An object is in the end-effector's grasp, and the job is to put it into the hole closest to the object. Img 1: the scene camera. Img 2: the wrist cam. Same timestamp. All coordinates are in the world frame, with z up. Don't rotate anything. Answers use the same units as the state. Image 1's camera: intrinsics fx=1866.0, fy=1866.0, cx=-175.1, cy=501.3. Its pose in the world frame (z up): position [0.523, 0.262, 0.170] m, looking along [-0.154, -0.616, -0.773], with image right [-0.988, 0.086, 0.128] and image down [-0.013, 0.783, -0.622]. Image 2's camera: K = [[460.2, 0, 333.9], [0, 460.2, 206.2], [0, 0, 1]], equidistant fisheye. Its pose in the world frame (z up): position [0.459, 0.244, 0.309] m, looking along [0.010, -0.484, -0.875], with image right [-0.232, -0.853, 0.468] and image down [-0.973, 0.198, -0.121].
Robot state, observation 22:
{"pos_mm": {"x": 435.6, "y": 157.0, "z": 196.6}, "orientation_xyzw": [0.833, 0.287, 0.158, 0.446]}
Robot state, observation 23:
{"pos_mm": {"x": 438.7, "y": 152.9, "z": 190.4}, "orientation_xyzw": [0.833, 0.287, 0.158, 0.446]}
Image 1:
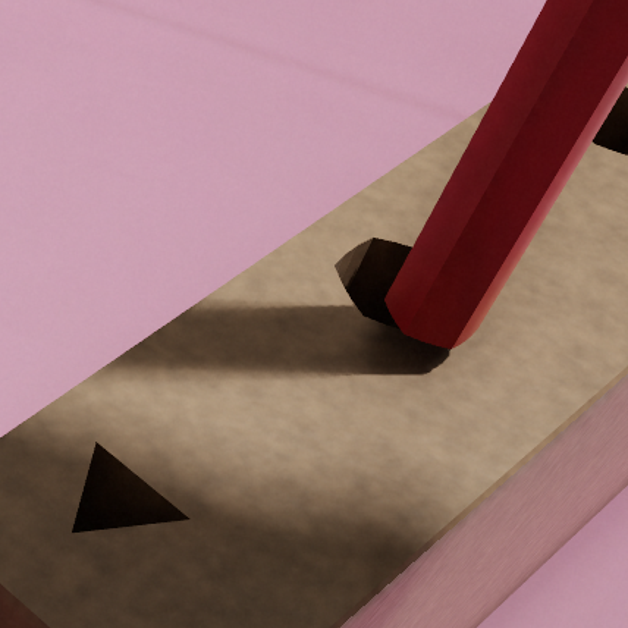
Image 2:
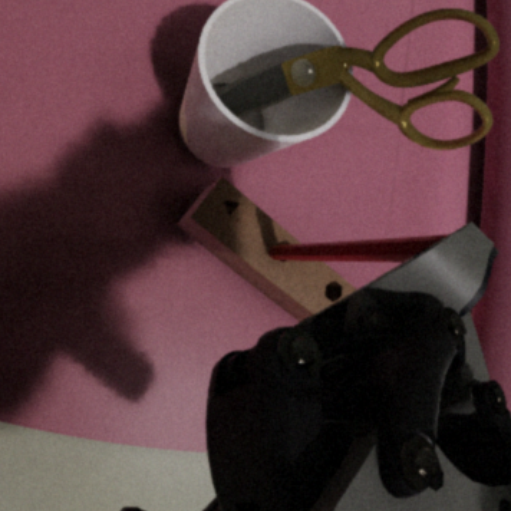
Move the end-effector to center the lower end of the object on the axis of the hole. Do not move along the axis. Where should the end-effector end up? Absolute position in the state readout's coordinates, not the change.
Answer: {"x": 438.1, "y": 146.1, "z": 190.4}

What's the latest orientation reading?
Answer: [0.833, 0.287, 0.158, 0.446]

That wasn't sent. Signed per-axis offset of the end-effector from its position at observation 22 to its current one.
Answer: {"x": 3.1, "y": -4.1, "z": -6.2}
